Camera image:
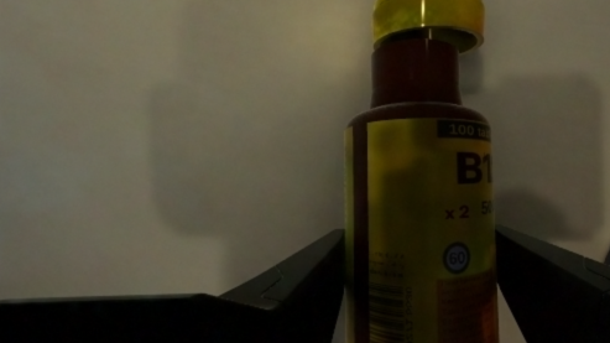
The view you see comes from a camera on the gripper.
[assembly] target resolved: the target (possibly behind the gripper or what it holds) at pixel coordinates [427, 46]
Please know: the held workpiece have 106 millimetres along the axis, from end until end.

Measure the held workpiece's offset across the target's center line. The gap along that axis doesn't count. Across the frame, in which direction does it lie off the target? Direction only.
left
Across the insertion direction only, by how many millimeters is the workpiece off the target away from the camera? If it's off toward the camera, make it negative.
-3.5 mm
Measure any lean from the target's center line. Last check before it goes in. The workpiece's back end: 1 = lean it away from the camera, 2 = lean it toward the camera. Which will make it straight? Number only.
1
